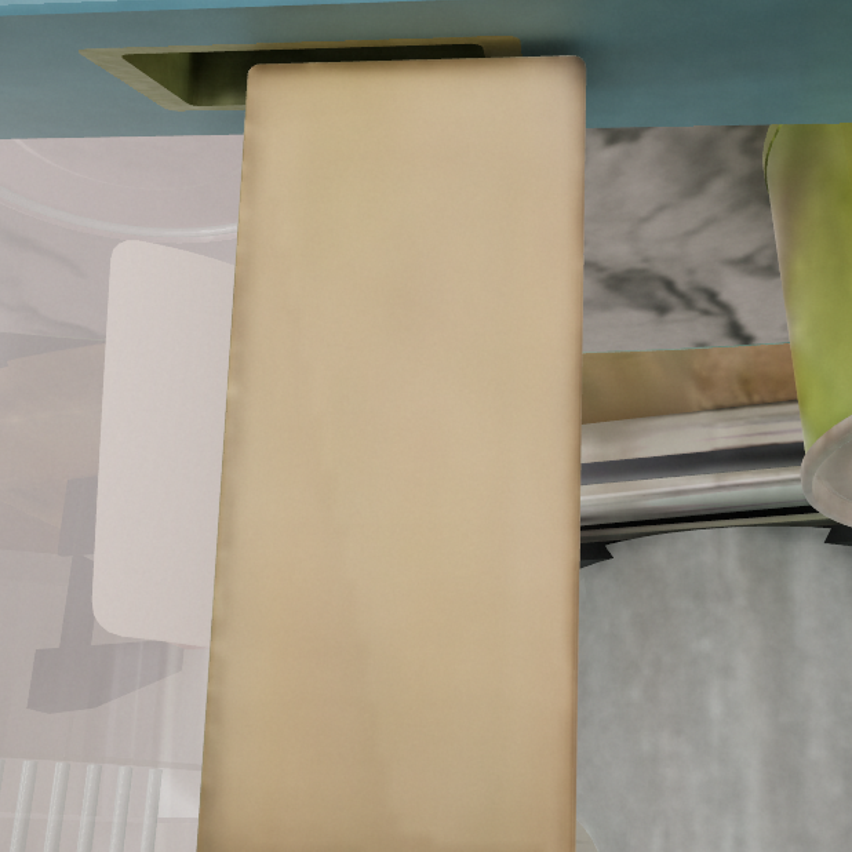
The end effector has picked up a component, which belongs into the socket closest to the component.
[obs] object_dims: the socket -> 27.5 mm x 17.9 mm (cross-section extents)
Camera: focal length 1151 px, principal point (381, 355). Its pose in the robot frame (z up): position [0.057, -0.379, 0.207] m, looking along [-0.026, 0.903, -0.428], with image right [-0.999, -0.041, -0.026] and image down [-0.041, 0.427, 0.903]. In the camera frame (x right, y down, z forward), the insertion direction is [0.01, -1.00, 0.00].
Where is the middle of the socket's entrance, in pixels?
(319, 78)
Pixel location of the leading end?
(424, 97)
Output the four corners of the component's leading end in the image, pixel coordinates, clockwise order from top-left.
(245, 60), (586, 50), (584, 130), (293, 135)
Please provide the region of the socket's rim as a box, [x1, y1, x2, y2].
[116, 43, 495, 106]
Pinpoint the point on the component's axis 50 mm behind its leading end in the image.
(399, 756)
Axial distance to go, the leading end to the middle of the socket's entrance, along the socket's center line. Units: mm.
2.0 mm
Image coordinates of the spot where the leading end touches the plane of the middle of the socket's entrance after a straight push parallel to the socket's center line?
(425, 72)
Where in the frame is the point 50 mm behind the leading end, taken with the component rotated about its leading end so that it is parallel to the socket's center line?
(417, 729)
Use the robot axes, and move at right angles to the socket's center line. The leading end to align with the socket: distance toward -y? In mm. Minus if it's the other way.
-2.5
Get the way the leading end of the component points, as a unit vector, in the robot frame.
[-0.01, -0.27, -0.96]
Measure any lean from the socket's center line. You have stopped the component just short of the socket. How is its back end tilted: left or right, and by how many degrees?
Left, 2°
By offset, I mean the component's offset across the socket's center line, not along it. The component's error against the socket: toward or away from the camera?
Toward
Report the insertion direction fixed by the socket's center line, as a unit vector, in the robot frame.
[0.03, -0.42, -0.91]
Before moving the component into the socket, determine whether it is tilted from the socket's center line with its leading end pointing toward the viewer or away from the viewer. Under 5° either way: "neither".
away
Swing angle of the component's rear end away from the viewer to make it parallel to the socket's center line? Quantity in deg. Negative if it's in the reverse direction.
+10
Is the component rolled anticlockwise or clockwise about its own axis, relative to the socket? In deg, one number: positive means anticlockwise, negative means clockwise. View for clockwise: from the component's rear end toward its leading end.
+1
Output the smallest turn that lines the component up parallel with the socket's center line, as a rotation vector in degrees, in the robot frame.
[-10, -2, 1]
